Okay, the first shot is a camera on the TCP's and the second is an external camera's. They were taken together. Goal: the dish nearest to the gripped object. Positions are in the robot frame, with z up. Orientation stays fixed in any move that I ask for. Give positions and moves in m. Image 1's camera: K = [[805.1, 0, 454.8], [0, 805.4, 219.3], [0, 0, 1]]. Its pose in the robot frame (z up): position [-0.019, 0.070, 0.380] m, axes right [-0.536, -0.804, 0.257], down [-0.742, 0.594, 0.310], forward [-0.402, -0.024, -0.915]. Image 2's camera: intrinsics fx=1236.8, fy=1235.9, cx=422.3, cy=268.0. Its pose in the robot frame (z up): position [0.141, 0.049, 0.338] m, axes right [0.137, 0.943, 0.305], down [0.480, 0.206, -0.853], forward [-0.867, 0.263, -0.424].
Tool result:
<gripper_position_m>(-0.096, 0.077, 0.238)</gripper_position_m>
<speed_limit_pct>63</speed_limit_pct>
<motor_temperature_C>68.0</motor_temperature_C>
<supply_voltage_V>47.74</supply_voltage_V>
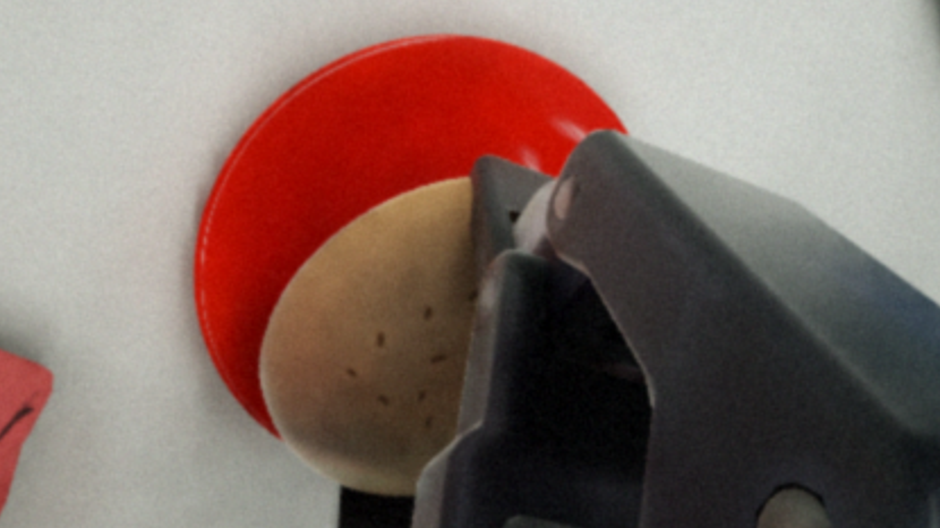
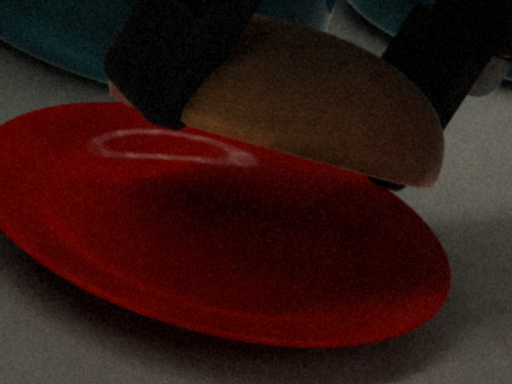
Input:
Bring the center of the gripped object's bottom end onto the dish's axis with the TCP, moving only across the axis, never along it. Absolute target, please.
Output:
(-0.097, 0.073, 0.238)

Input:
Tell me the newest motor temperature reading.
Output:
68.0 C
